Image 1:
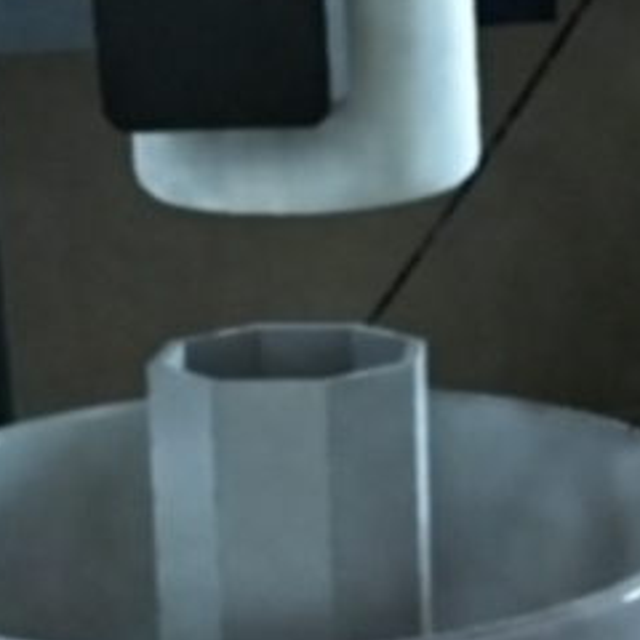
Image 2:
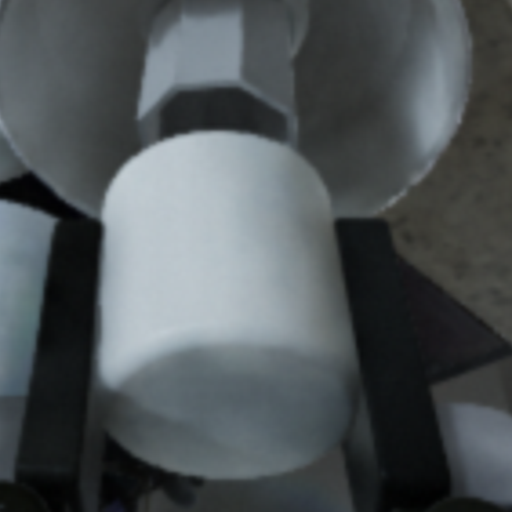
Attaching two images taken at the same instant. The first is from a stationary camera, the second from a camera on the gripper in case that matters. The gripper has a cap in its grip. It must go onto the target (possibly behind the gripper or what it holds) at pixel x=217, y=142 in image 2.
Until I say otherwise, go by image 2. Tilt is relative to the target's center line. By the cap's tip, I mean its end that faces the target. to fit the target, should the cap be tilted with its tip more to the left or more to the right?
right
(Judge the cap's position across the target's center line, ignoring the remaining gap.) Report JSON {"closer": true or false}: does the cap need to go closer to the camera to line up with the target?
{"closer": false}
